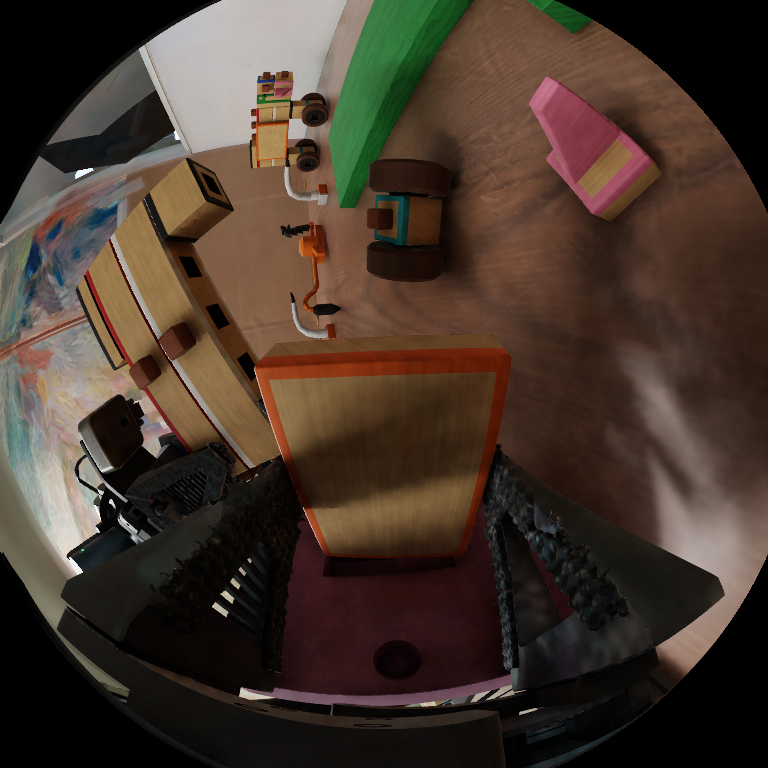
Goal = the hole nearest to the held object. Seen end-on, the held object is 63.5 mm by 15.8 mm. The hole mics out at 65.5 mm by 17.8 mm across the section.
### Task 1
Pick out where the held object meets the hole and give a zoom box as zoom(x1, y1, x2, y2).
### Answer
zoom(240, 320, 610, 690)
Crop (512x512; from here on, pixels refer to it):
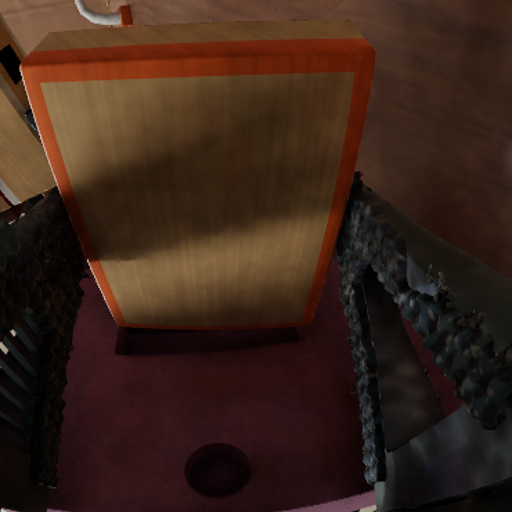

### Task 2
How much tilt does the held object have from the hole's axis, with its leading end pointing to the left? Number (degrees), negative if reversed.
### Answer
1

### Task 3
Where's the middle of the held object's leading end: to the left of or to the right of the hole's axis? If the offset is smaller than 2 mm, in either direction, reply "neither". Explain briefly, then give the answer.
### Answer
Leading end at (213, 310), hole at (208, 332)
Gap along the axis ≈ 12.3 mm
Pushed straight in, it lands at (215, 332)
Its miss has a component of 7.3 px to the right
Scale that way ≈ 2.86 px/mm
Offset = 7.3 / 2.86 = 2.6 mm
Answer: right

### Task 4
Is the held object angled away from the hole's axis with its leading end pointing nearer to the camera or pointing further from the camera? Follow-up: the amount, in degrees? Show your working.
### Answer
If it were straight, the held object would be seen about 41° from end-on
It's seen about 29° from end-on
Its rear end leans 41 - 29 = 12° nearer to the camera, so its leading end points further from the camera
Answer: further, 12°

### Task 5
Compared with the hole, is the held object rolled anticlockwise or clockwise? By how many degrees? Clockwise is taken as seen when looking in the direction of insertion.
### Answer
clockwise, 5°
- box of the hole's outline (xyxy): [114, 303, 306, 355]
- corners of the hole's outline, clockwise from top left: (120, 318), (295, 303), (306, 339), (114, 355)
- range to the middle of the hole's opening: 14.9 cm
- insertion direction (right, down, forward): [0.09, 0.95, 0.29]
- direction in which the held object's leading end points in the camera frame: [0.06, 0.87, 0.49]
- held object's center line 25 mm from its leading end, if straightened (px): (207, 256)
